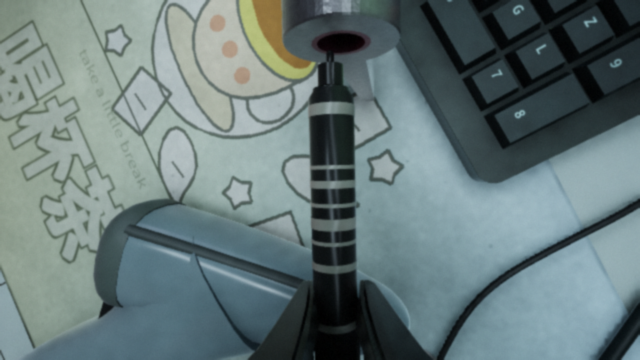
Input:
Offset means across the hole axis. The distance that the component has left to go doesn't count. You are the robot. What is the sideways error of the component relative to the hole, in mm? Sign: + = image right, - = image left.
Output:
-3.0 mm
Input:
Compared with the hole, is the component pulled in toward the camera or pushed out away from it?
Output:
Pulled in
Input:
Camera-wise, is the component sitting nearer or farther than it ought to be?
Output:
nearer
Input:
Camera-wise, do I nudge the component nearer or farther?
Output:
farther
